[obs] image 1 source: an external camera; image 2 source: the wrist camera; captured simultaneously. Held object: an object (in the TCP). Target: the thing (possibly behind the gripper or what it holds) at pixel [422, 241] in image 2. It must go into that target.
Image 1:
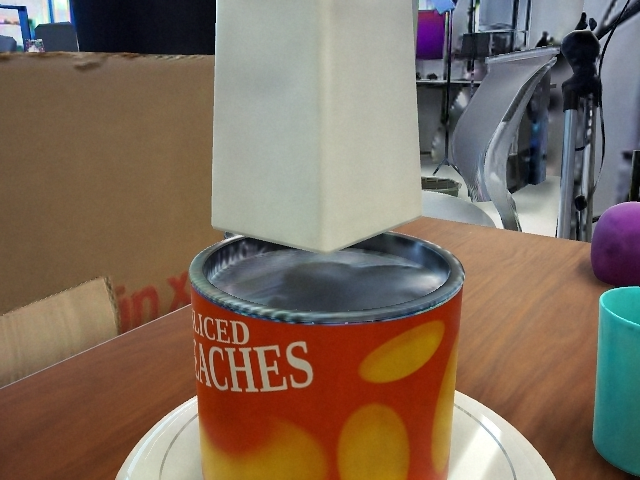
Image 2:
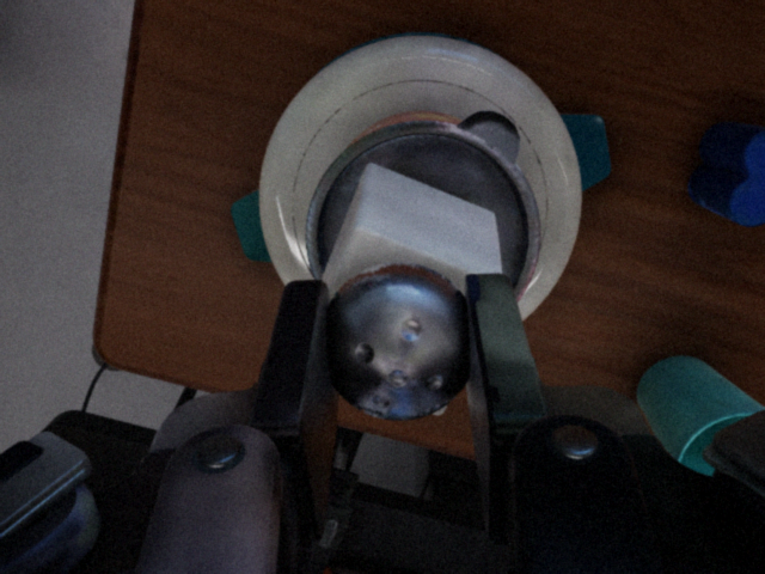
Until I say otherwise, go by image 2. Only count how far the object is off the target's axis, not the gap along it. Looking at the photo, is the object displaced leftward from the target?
Yes

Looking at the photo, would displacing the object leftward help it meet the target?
No

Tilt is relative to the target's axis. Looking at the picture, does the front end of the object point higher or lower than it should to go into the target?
lower

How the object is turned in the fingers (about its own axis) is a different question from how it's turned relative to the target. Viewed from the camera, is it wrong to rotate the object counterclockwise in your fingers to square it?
No

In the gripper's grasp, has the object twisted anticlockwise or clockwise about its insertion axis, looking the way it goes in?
Clockwise

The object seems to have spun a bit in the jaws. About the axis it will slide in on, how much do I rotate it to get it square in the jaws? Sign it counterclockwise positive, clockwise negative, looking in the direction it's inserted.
25°
